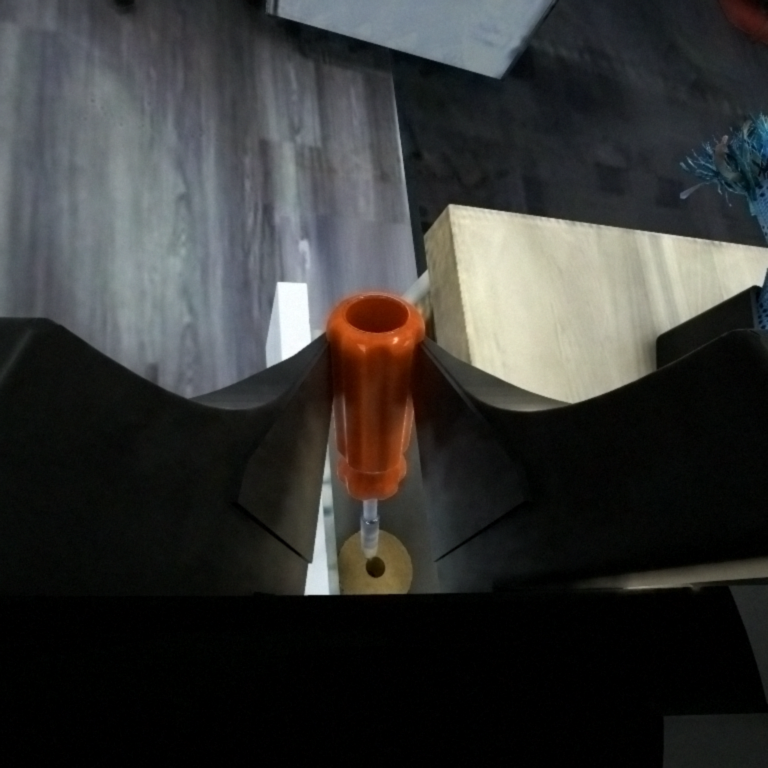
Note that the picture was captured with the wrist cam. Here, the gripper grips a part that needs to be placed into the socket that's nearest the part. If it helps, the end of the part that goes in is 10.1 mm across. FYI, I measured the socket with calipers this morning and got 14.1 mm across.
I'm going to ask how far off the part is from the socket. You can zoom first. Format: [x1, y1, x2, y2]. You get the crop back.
[300, 520, 400, 620]
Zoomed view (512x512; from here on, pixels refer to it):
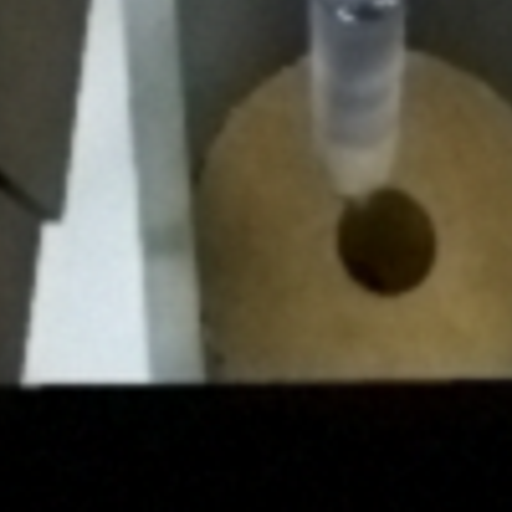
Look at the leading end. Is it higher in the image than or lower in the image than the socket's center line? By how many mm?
Lower, 4 mm
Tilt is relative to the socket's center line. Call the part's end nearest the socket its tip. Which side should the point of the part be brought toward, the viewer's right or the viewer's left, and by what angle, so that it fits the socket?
The viewer's left, 12°
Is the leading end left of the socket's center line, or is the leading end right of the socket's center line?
Left
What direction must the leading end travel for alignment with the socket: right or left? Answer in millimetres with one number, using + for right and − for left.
10
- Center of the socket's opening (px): [386, 240]
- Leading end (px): [353, 195]
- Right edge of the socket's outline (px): [436, 245]
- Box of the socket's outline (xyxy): [336, 187, 436, 295]
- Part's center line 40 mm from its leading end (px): [356, 60]
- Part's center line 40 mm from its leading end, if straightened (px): [431, 63]
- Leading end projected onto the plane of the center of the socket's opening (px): [310, 268]
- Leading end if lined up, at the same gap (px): [434, 167]
